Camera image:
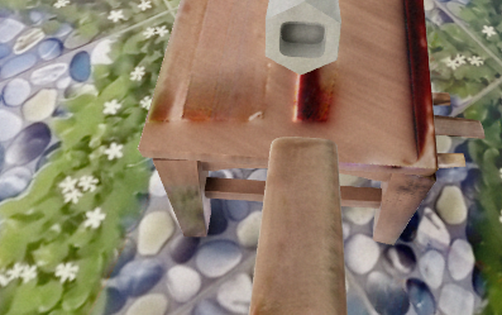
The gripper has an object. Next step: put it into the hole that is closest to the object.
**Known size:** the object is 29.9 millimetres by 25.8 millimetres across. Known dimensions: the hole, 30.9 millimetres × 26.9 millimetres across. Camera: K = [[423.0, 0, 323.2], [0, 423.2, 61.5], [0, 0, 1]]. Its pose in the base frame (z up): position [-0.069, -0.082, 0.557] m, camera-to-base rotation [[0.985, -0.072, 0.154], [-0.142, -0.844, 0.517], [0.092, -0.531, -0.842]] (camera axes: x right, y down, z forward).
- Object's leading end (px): (303, 154)
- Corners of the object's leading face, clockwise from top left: (274, 133), (335, 136), (330, 174), (273, 171)
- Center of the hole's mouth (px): (302, 40)
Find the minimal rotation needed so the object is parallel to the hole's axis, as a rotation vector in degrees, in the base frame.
[0, 0, 1]
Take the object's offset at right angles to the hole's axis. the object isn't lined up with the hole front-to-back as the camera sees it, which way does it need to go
forward, toward the camera
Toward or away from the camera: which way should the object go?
Toward the camera
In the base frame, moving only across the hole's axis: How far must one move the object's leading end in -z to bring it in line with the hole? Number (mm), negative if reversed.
-1.4
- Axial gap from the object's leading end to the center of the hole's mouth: 105.1 mm
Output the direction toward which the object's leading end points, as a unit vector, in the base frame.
[0.15, 0.88, -0.44]
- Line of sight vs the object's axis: 44 degrees
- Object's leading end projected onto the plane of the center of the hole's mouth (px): (305, 42)
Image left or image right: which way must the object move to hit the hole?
Image left
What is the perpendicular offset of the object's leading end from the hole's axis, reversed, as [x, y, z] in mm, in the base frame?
[-1.7, 0.9, 1.4]
